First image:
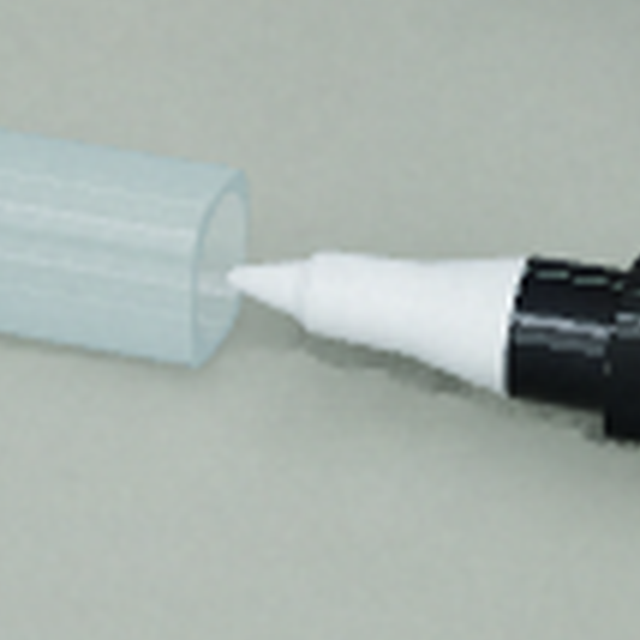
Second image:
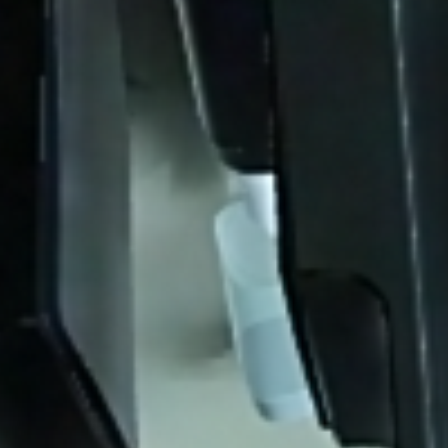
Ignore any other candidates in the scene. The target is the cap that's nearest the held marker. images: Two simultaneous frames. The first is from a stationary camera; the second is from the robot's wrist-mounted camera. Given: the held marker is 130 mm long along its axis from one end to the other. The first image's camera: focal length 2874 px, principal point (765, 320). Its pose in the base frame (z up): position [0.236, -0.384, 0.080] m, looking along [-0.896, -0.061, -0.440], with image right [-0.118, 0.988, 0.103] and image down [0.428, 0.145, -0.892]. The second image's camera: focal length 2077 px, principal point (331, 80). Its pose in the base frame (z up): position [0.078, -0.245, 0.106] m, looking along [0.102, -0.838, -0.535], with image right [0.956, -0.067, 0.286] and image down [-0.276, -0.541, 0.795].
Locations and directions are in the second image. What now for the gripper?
It's lined up and straight, so push it straight in.
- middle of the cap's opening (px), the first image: (221, 267)
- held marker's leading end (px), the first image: (227, 276)
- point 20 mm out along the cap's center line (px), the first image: (556, 324)
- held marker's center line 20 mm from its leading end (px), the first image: (563, 334)
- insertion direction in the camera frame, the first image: [-0.98, -0.16, 0.09]
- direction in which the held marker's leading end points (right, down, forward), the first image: [-0.98, -0.17, 0.07]
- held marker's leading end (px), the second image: (272, 232)
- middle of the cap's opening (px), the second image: (271, 238)
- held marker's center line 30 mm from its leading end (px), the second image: (246, 61)
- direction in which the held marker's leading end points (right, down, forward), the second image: [0.05, 0.56, 0.83]
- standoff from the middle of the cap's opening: 0.5 mm
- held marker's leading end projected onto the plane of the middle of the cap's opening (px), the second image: (272, 234)
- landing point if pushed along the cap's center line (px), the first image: (219, 274)
